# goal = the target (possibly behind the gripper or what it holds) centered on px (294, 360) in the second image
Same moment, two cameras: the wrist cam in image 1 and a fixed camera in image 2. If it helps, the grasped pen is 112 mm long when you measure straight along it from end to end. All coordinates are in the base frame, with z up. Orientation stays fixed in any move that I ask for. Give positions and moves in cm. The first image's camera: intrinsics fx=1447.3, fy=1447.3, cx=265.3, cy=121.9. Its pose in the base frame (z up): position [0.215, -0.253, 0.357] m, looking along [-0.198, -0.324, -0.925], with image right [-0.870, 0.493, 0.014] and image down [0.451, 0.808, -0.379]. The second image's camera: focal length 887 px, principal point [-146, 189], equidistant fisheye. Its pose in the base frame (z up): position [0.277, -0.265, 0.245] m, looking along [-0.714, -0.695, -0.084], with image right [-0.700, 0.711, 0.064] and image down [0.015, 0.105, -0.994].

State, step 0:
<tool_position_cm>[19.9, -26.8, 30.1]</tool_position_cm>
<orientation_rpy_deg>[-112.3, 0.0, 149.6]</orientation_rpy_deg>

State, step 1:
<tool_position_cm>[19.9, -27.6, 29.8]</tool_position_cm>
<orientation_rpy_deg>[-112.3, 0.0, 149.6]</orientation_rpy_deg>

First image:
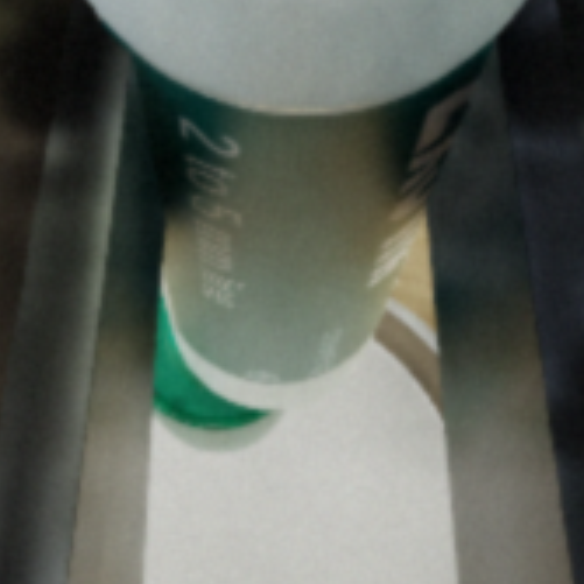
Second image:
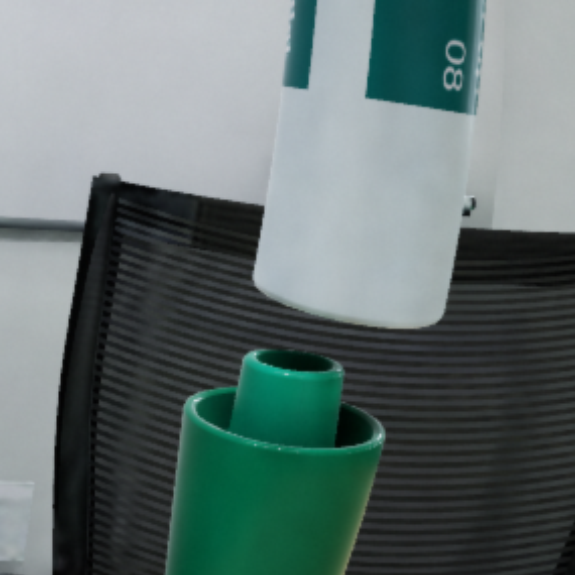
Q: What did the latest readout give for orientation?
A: [-112.3, 0.0, 149.6]
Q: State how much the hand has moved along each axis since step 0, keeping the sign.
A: [0.0, -0.8, -0.3]
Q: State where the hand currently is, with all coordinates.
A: [19.9, -27.6, 29.8]
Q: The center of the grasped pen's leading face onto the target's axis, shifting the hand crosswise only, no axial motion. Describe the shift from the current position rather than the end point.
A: [0.4, -0.3, 0.0]
